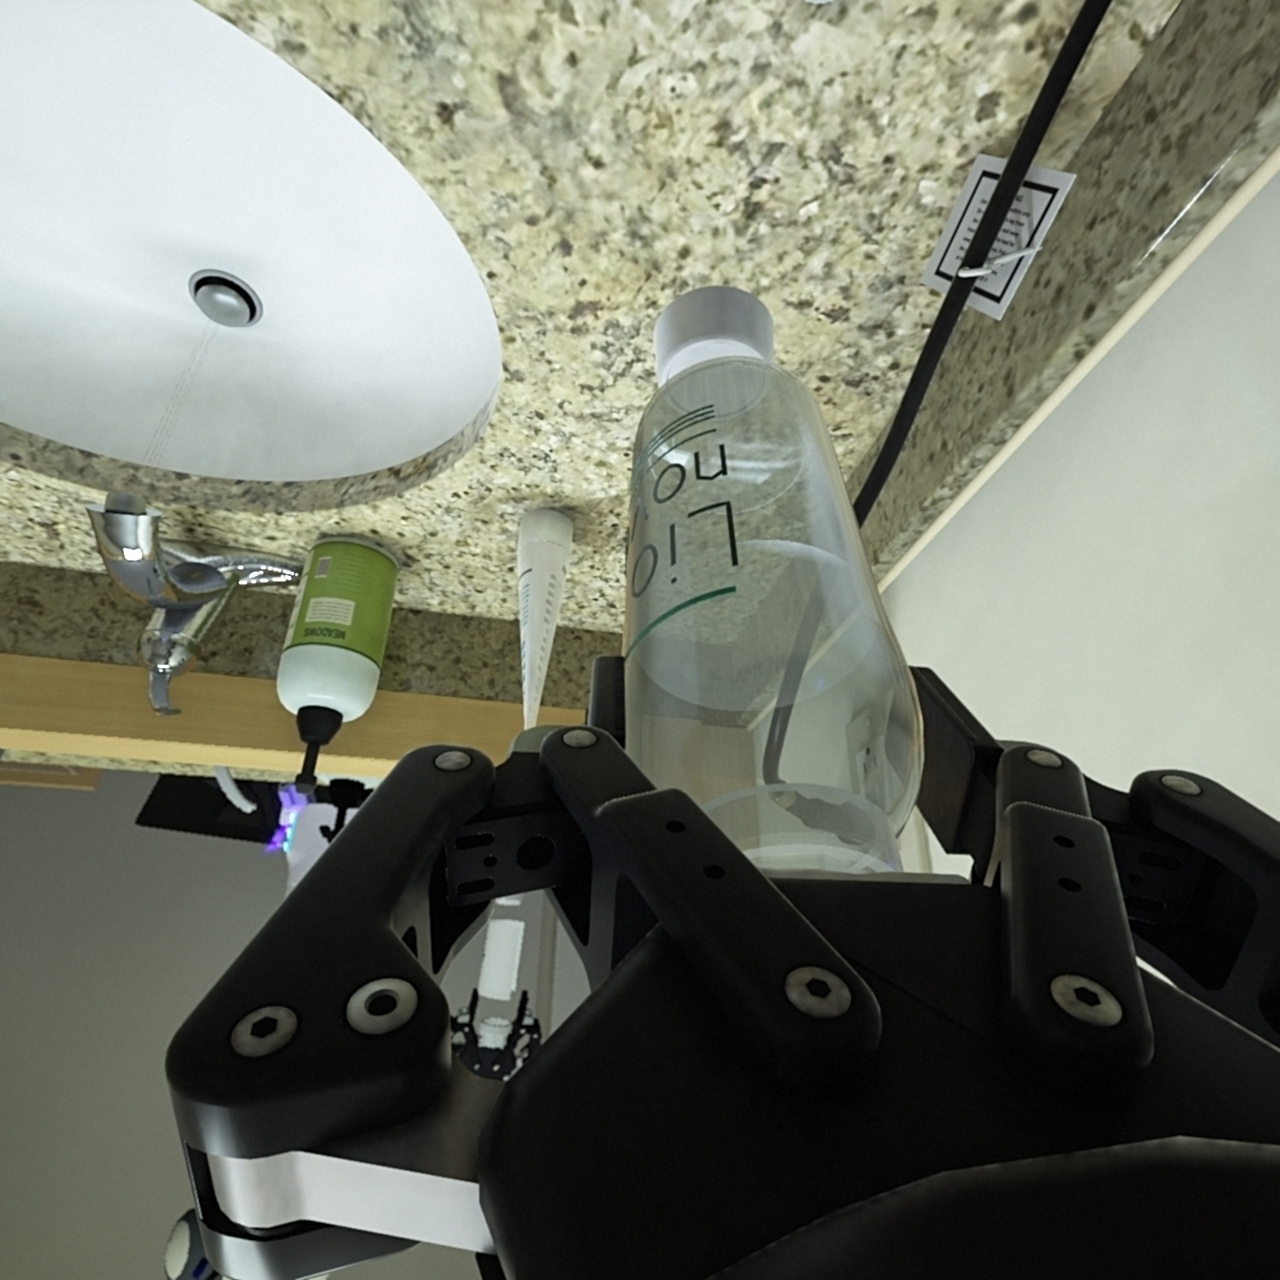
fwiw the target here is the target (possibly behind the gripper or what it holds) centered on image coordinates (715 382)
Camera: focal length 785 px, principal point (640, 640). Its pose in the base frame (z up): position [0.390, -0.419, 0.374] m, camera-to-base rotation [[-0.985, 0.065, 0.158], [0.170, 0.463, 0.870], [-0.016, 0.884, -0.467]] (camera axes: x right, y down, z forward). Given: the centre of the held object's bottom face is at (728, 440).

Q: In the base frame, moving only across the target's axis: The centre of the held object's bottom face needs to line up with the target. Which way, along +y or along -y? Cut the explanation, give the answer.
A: -y

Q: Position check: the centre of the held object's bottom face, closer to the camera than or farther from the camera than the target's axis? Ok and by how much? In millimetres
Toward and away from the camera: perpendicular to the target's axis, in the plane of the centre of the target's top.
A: farther, 9.1 mm

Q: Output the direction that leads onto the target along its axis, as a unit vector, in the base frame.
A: [0.00, 0.00, -1.00]

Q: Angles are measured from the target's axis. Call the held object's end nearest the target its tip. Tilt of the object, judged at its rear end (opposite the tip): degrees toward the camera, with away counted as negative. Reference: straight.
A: 16°

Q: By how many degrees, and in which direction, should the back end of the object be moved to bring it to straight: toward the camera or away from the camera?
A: 16°, away from the camera

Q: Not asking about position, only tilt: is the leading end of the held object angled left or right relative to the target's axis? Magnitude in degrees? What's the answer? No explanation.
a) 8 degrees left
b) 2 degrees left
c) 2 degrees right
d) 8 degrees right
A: b

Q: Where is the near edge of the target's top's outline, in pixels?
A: (713, 337)

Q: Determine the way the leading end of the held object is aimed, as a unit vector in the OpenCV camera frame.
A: [0.01, -0.72, 0.69]

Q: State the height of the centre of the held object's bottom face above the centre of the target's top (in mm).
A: 14.4 mm

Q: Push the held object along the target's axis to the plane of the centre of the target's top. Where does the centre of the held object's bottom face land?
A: (726, 404)
